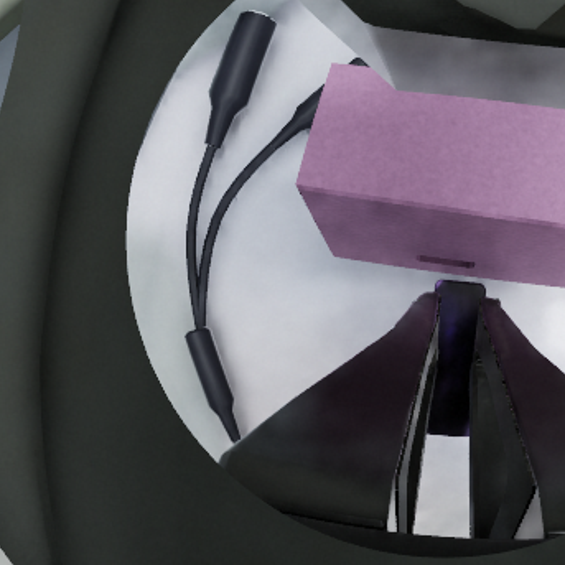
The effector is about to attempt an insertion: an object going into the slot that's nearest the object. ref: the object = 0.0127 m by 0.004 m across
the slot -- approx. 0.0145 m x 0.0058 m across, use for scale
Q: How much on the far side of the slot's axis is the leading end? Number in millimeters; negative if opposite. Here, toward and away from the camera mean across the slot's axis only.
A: 2

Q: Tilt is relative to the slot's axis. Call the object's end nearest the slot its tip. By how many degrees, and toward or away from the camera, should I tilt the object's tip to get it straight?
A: 9 degrees, away from the camera.

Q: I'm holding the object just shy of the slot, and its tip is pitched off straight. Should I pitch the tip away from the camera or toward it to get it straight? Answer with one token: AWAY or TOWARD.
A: AWAY
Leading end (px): (460, 281)
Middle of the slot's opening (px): (445, 261)
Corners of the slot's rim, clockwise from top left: (416, 254), (476, 262), (472, 268), (415, 260)

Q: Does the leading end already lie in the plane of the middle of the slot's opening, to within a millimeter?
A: No
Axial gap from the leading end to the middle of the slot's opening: 4 mm
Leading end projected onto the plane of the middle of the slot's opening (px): (462, 265)
